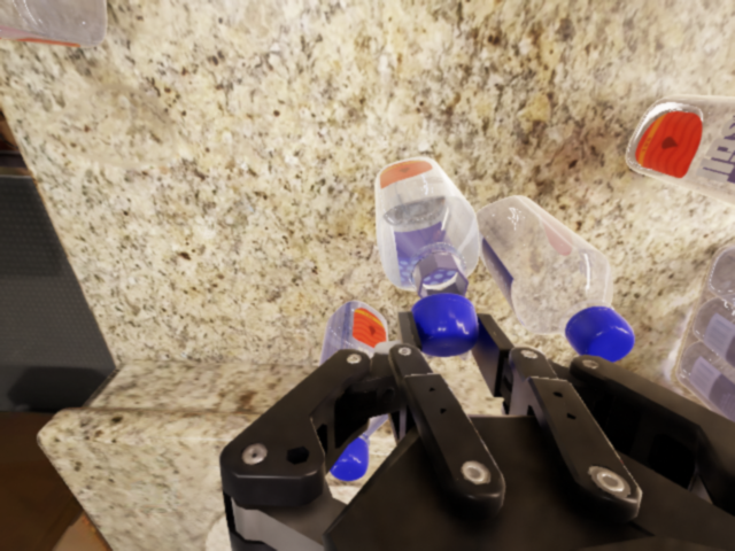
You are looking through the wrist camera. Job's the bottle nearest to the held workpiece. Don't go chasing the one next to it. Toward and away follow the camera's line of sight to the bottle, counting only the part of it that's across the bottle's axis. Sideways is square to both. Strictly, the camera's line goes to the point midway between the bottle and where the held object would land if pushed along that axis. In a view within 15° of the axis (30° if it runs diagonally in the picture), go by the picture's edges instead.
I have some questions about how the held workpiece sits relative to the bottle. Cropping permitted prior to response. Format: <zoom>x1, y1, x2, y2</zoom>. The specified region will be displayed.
<zoom>350, 240, 490, 380</zoom>
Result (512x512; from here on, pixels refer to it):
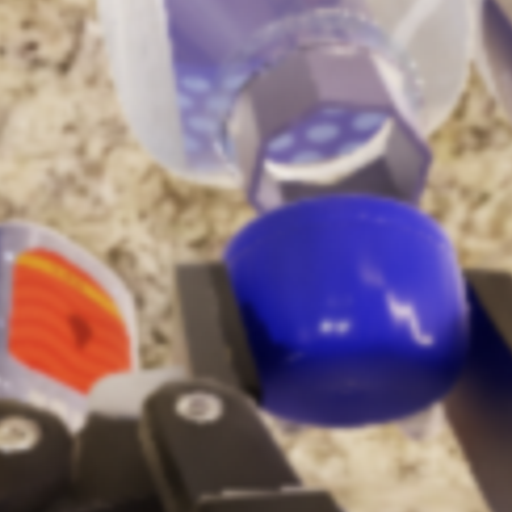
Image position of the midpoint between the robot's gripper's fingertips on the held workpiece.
(331, 336)
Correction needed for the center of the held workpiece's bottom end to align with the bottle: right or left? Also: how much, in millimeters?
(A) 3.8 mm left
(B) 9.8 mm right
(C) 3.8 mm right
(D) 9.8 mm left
C
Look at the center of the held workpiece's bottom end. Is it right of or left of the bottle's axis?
left
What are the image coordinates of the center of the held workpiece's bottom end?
(333, 252)
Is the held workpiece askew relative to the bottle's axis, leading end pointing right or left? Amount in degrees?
right, 10°
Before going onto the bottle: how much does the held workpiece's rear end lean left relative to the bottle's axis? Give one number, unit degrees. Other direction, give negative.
10
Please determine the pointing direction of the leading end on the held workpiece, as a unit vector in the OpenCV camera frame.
[0.03, -0.81, 0.59]
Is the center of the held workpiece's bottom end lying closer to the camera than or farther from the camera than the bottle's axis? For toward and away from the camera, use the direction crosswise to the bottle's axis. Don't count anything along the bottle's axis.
farther
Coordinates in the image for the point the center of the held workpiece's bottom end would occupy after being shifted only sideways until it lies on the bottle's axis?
(353, 219)
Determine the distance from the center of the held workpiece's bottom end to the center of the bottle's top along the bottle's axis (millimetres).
10.2 mm
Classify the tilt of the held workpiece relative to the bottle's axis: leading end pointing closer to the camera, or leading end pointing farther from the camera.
closer
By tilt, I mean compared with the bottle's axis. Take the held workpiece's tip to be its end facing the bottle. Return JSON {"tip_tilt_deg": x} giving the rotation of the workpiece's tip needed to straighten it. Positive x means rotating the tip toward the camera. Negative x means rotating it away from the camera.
{"tip_tilt_deg": -22}
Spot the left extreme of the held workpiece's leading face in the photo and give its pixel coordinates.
(222, 268)
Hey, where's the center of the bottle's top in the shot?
(339, 179)
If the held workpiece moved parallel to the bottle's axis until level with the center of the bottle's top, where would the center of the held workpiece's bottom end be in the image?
(321, 211)
